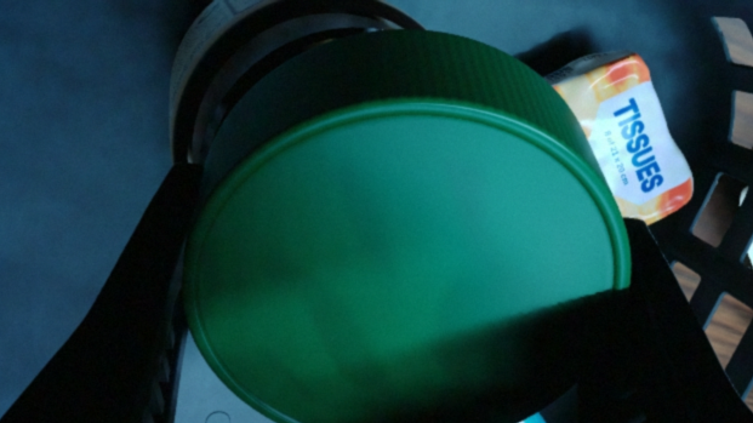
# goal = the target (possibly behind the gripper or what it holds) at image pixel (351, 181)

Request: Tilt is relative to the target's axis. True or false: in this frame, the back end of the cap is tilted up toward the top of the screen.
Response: False
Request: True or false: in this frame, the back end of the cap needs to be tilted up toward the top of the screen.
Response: True
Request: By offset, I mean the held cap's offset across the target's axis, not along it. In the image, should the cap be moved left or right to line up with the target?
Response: Left
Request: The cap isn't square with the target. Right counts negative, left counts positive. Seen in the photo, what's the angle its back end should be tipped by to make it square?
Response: -12.0°
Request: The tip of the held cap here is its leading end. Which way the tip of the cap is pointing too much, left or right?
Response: It points too much to the right.
